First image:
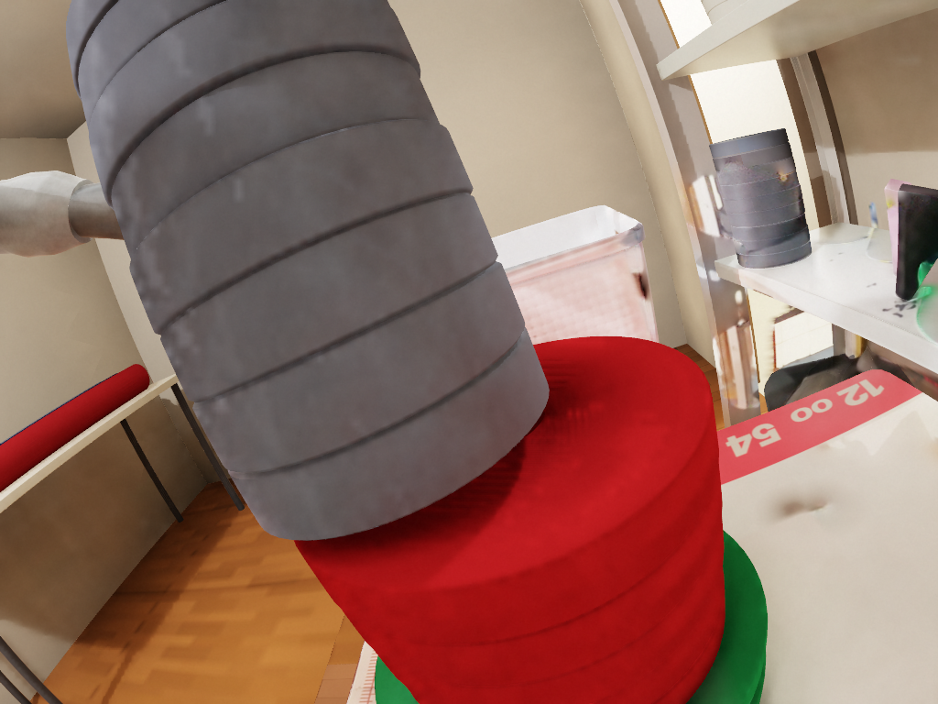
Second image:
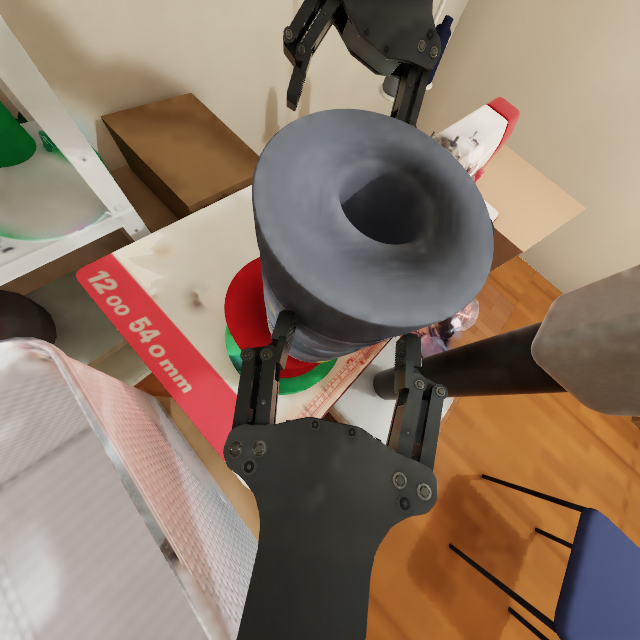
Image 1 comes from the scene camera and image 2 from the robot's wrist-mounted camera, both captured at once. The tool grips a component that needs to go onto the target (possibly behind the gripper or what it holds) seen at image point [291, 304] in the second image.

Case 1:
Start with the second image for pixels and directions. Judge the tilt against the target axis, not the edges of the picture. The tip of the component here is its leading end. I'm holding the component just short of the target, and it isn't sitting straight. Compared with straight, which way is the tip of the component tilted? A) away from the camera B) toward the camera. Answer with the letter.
A
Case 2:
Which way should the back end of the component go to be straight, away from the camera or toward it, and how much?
Away from the camera, 5 degrees.
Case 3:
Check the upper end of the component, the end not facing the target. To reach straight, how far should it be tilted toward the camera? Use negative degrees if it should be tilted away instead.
-5°
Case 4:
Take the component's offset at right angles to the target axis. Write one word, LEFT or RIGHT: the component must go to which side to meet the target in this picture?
LEFT
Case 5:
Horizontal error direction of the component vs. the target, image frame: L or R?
R
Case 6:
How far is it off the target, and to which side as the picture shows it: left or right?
33.9 mm to the right
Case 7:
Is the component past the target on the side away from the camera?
No
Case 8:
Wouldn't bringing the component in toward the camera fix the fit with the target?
No
